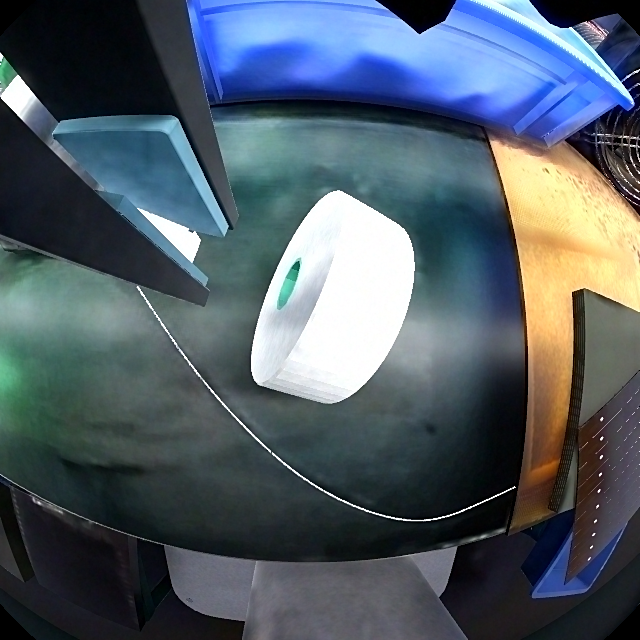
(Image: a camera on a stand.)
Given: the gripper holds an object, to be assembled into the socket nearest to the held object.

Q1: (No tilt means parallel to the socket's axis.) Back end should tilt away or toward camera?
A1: away

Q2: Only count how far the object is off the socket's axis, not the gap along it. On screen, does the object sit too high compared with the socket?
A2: No
